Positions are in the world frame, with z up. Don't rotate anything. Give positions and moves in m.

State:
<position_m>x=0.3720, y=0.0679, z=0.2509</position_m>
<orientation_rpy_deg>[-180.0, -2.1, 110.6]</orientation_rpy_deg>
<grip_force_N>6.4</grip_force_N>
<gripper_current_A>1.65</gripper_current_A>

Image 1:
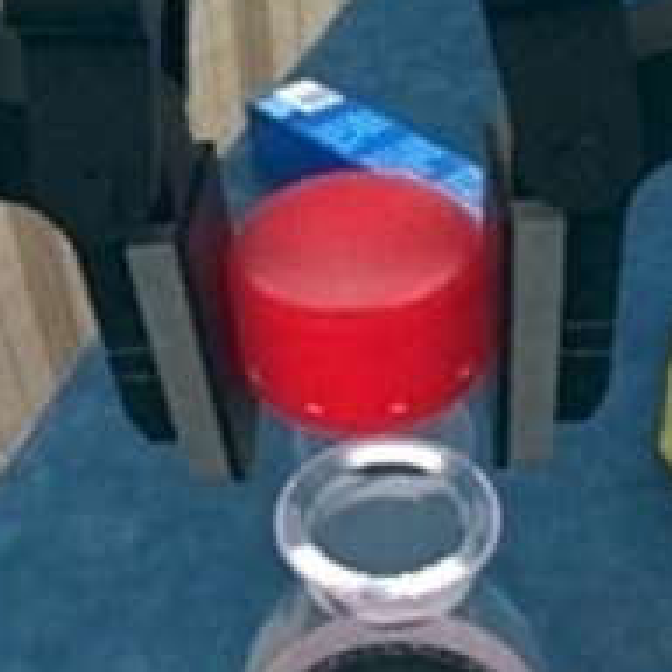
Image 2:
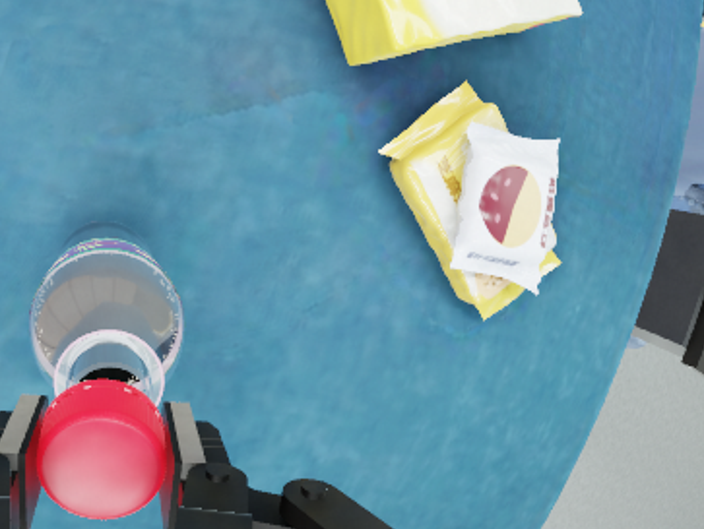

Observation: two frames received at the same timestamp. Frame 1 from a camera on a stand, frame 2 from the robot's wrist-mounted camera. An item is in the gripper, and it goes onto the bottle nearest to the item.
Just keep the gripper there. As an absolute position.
x=0.3720, y=0.0679, z=0.2509
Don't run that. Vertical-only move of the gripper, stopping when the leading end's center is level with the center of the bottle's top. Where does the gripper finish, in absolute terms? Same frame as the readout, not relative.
x=0.3720, y=0.0679, z=0.2345
